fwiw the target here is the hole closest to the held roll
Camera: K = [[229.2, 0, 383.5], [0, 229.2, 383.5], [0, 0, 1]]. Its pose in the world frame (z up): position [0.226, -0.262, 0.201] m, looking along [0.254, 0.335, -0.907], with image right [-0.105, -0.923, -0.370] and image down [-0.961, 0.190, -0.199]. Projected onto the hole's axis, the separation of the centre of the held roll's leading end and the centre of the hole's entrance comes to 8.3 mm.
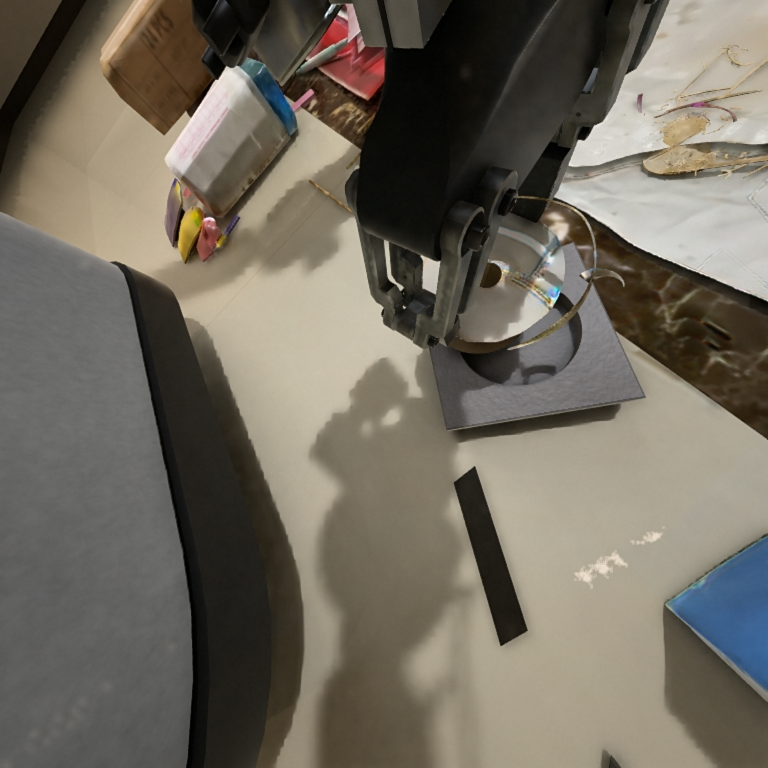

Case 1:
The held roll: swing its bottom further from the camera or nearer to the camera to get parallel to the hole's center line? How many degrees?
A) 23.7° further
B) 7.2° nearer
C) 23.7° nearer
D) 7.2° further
B
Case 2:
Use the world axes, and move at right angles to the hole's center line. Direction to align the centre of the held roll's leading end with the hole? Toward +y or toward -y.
-y
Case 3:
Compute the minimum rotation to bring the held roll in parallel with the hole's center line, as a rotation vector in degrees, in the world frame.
[-5, 9, 0]
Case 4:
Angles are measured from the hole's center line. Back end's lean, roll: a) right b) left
a
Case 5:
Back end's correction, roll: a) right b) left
b
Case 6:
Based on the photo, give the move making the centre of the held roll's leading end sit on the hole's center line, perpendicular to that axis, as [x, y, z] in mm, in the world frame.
[-25.8, -19.7, 0.0]
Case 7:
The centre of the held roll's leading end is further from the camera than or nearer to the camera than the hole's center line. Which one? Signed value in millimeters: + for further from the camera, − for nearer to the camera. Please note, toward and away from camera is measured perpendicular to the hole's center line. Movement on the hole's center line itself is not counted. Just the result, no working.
17.8
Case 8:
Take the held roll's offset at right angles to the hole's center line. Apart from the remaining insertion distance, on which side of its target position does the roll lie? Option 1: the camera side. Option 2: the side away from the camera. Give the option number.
2
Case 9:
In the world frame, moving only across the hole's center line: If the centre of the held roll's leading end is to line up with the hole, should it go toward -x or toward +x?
-x
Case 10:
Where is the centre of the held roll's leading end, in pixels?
[478, 303]
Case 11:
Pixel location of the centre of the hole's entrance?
[514, 331]
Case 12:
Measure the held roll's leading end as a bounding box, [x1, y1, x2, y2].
[427, 254, 534, 353]
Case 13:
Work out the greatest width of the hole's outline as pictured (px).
125 px
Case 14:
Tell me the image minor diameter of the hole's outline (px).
102 px
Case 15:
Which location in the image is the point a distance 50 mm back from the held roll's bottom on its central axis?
[490, 267]
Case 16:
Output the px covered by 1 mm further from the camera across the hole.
1.3
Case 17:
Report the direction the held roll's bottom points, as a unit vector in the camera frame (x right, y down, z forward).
[0.27, 0.06, 0.96]
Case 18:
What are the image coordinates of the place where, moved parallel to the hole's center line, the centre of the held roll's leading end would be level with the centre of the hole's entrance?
[478, 308]
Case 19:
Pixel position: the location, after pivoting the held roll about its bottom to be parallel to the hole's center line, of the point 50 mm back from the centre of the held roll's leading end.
[478, 257]
